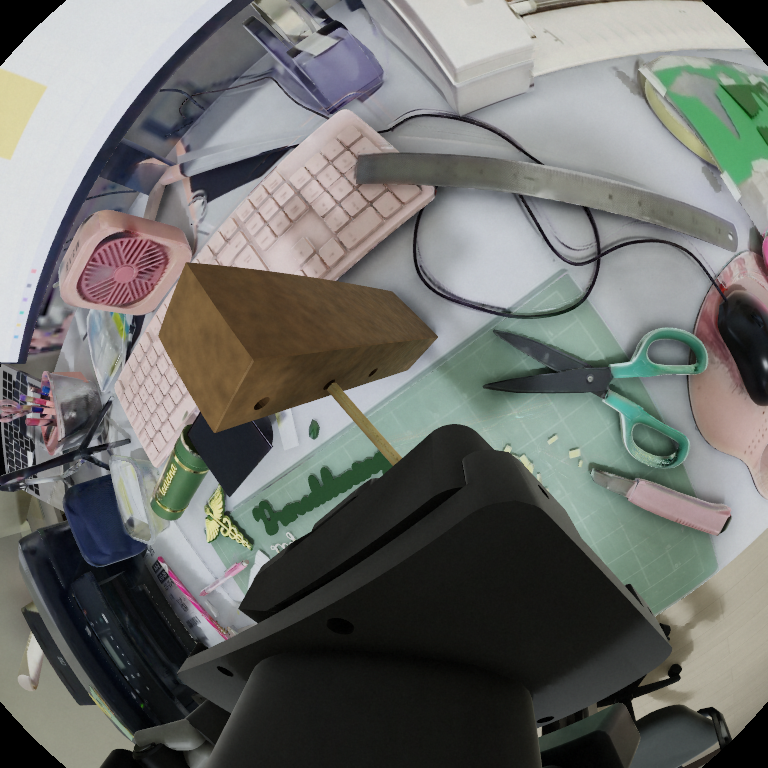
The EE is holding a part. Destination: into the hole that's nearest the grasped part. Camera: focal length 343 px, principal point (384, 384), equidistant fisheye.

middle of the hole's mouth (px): (329, 384)
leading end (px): (330, 385)
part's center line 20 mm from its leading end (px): (359, 418)
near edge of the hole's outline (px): (327, 382)
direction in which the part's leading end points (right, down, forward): [-0.66, -0.73, 0.18]
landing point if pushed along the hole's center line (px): (329, 384)
